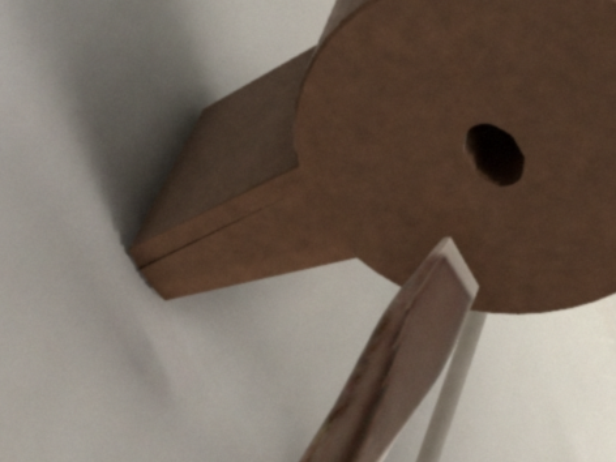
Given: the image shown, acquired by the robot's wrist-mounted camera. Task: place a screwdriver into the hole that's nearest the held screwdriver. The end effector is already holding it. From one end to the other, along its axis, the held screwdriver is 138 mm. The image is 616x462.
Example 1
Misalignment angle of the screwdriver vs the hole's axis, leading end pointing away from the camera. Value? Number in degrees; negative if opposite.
-8
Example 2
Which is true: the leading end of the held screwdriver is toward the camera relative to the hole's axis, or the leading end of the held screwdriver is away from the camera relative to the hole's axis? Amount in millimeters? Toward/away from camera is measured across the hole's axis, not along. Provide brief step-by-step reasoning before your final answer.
Leading end at [461, 262], hole at [493, 155]
Gap along the axis ≈ 27.4 mm
Pushed straight in, it lands at [491, 107]
Its miss has a component of 46.7 px toward the camera
Scale that way ≈ 8.1 px/mm
Offset = 46.7 / 8.1 = 5.8 mm
So: toward, 5.8 mm
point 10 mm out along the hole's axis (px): [484, 207]
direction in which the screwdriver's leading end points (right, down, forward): [0.54, -0.58, 0.61]
